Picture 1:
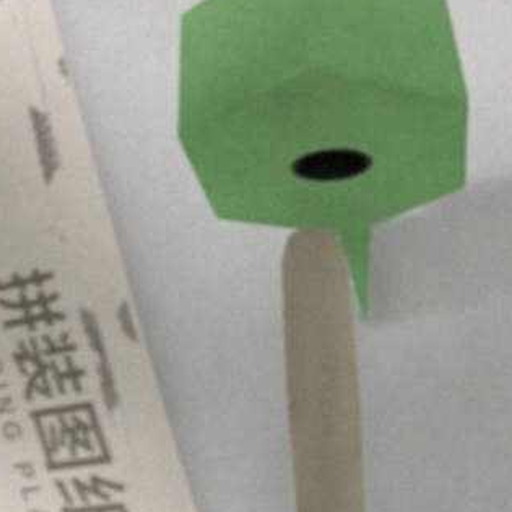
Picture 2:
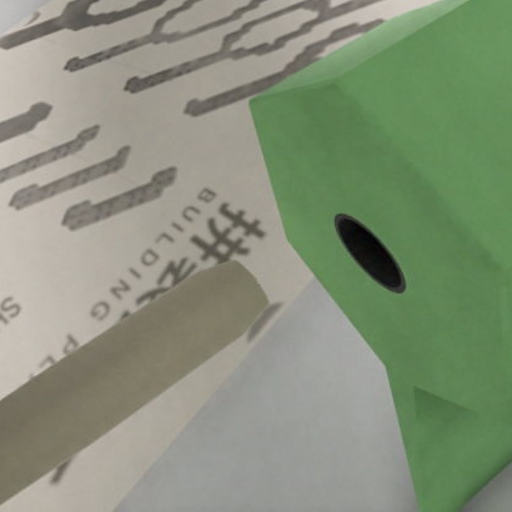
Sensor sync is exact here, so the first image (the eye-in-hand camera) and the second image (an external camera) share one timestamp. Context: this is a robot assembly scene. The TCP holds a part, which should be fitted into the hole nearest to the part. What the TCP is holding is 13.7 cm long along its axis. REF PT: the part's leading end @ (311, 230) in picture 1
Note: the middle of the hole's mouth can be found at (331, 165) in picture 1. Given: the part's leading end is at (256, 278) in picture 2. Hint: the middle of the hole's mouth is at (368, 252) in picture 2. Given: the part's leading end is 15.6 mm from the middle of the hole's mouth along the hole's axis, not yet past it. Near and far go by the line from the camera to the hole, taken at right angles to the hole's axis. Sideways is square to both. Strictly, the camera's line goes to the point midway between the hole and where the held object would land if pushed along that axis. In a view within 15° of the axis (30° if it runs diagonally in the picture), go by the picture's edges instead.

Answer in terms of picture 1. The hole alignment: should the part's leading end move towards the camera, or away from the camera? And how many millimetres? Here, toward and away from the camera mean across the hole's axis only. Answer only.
Away, 4 mm
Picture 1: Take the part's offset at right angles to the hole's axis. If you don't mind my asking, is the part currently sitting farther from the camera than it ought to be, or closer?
closer
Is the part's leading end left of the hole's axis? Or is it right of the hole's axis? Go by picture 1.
Left
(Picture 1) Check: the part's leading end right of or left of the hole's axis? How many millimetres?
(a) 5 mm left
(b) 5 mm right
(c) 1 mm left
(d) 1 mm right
a
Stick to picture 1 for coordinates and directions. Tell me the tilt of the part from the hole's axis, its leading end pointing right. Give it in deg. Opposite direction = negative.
0
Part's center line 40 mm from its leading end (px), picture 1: (327, 456)
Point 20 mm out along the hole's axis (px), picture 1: (340, 260)
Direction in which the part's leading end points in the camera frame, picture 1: [-0.05, -0.89, 0.45]
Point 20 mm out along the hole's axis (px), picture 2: (254, 334)
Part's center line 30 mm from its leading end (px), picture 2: (56, 415)
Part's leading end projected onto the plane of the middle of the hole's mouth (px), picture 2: (345, 217)
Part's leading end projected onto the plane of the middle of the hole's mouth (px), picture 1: (306, 156)
